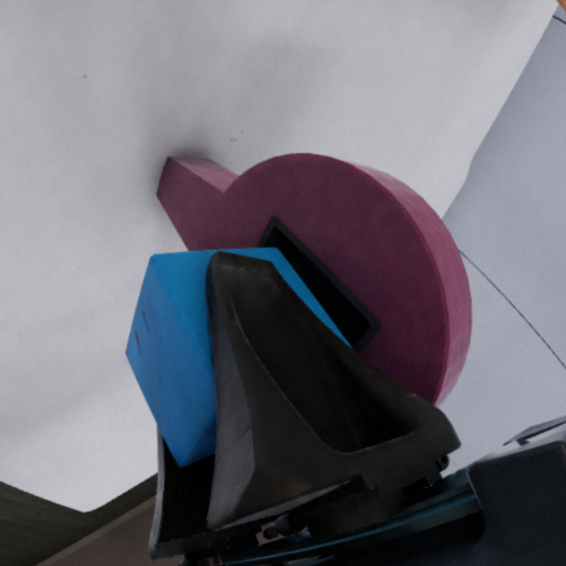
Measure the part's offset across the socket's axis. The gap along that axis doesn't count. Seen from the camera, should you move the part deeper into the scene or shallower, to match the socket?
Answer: Shallower
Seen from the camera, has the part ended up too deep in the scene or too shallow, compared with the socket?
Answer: Too deep
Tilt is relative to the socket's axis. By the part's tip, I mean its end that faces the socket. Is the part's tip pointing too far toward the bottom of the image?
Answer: Yes
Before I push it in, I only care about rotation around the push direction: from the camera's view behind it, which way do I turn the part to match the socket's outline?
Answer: Counterclockwise
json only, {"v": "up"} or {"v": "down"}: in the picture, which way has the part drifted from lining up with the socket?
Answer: {"v": "down"}
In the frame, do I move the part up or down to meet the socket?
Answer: up
